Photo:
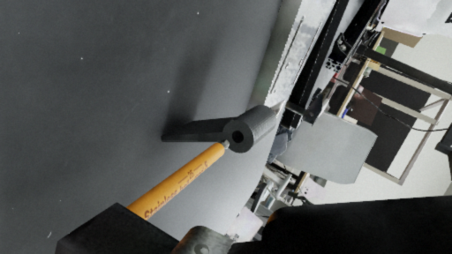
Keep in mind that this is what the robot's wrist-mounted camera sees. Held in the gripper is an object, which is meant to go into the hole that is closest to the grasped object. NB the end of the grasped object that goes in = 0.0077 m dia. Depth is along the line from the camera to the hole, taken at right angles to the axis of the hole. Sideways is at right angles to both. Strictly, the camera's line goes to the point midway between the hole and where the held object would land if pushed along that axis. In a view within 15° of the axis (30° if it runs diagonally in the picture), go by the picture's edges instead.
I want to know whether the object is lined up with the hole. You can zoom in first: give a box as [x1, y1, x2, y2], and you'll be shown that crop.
[180, 90, 280, 190]
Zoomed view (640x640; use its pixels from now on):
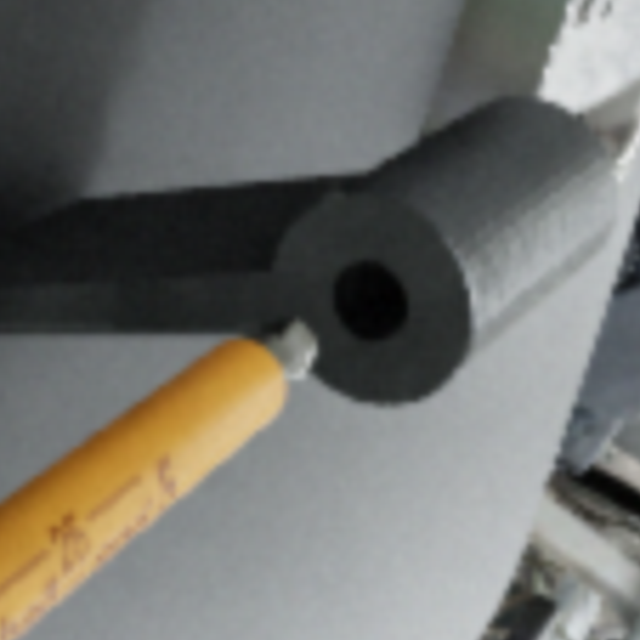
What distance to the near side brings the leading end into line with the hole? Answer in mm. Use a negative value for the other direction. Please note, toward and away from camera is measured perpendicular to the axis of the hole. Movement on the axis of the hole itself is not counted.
-8.4
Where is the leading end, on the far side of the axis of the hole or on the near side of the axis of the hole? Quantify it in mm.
8.4 mm to the near side
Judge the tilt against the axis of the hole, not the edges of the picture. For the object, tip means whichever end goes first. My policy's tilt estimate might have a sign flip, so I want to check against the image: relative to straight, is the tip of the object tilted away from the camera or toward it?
The tip is tilted away from the camera.
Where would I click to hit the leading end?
(294, 342)
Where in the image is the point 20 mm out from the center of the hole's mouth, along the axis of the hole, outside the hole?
(280, 365)
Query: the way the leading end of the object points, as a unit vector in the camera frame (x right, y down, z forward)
[0.36, -0.24, 0.90]
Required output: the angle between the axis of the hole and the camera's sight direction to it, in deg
32
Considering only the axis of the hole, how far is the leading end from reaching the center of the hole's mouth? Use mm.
28.3 mm
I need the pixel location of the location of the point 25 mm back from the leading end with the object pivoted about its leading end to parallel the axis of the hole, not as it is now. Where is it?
(149, 443)
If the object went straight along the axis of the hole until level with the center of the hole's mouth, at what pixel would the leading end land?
(421, 252)
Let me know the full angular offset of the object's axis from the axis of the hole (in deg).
7
